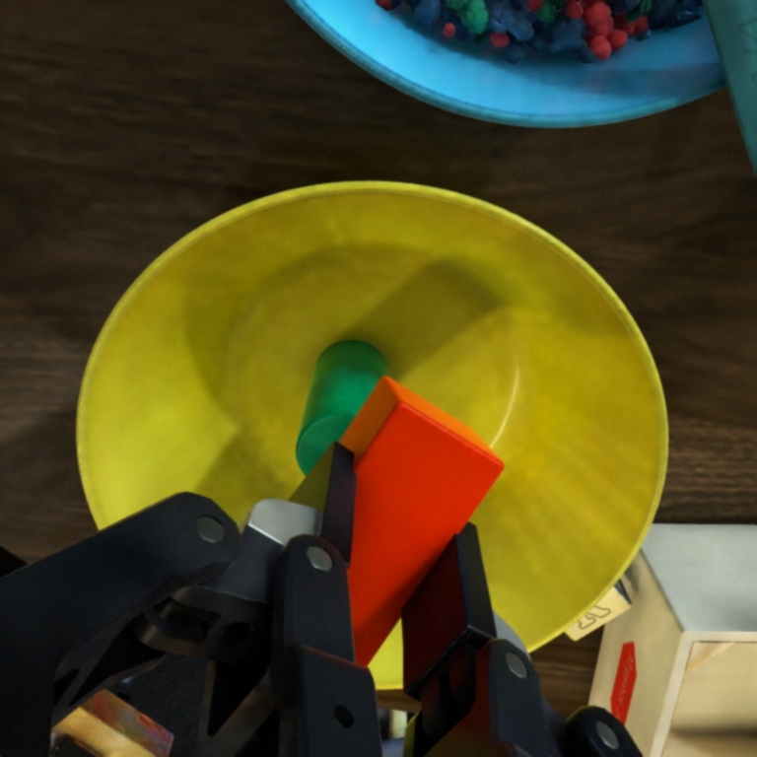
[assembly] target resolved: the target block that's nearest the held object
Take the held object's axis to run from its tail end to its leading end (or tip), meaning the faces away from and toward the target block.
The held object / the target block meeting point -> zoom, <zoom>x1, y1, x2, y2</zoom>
<zoom>200, 350, 530, 680</zoom>
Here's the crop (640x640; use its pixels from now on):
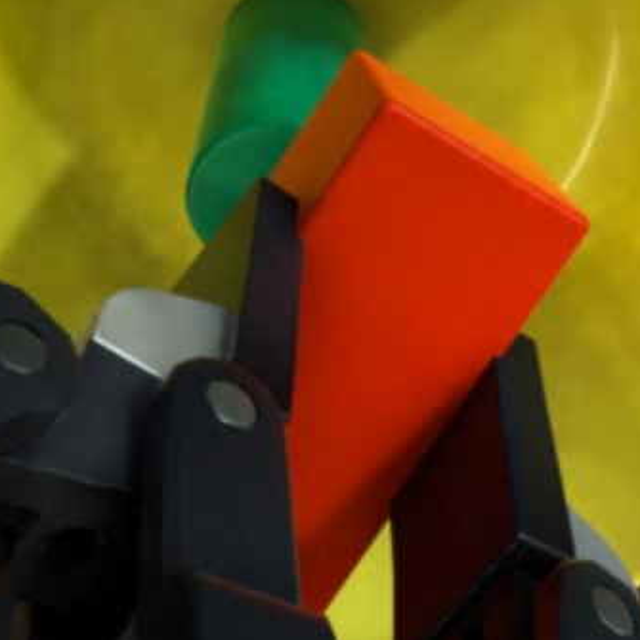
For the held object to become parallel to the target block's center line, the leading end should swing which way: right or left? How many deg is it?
right, 7°
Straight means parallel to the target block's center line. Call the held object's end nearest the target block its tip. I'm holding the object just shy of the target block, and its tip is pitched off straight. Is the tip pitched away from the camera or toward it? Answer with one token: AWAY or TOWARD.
AWAY
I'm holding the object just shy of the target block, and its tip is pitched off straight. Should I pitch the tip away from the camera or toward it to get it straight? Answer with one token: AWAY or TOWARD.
TOWARD
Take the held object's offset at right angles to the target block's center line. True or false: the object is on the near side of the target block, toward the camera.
True
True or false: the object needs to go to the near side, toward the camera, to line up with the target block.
False
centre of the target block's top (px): [277, 203]
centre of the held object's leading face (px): [321, 282]
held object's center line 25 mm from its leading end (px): [344, 363]
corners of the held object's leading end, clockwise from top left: [353, 43], [530, 153], [291, 503], [113, 410]
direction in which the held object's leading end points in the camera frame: [-0.12, -0.21, 0.97]
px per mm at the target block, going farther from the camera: 5.6
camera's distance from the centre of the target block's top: 20.0 cm
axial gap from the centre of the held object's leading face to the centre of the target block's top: 24 mm
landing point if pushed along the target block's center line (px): [325, 189]
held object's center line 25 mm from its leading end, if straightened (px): [316, 405]
